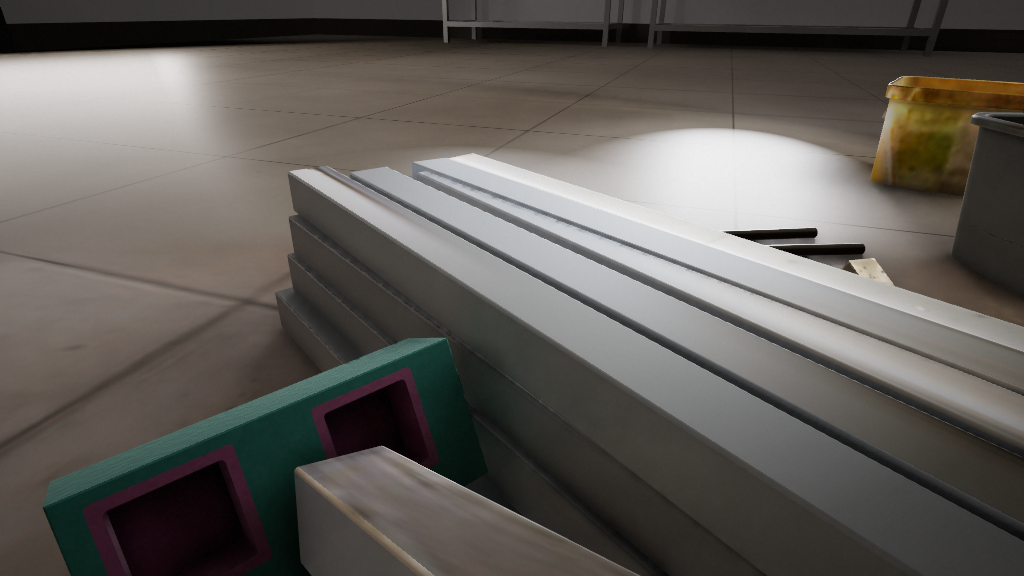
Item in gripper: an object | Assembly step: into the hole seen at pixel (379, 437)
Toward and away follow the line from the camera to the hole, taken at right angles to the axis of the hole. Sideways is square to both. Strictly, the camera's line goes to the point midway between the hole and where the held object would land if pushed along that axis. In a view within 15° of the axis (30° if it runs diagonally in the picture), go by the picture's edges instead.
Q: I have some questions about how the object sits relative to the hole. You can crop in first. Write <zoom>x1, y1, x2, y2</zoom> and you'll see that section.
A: <zoom>110, 166, 520, 576</zoom>
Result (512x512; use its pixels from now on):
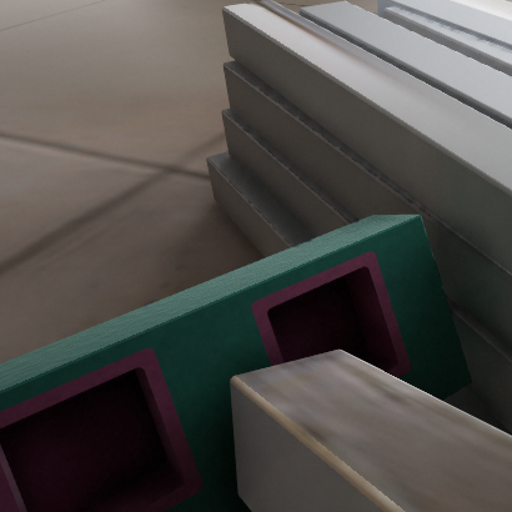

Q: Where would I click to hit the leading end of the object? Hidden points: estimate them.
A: [293, 420]

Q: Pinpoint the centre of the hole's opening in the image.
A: [336, 338]

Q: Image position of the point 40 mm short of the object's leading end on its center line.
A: [393, 500]

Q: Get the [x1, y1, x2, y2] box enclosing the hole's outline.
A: [266, 264, 399, 418]

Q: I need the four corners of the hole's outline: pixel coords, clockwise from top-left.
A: [266, 310], [367, 264], [399, 364], [303, 418]

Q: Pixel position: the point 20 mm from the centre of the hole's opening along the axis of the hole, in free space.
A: [379, 353]

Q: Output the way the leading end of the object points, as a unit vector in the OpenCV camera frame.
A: [-0.61, 0.01, 0.79]

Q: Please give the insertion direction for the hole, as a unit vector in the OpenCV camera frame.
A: [-0.60, 0.07, 0.80]

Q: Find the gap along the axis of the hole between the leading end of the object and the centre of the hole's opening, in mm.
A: 7.7 mm

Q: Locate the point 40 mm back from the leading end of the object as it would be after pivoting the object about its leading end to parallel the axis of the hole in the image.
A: [390, 483]

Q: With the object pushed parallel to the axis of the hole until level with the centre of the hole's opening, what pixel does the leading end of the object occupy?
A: [279, 411]

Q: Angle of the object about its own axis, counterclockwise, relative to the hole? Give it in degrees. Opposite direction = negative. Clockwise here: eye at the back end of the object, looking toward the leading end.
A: -13

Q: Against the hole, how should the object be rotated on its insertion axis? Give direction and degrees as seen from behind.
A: Anticlockwise 13°

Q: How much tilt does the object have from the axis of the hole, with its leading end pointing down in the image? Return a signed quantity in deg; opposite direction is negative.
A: -3

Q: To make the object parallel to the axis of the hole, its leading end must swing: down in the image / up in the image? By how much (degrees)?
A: down, 3°

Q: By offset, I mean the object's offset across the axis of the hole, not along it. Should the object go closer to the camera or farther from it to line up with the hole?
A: Farther

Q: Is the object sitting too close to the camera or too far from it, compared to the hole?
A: Too close

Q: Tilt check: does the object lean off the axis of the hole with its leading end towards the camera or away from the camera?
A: towards
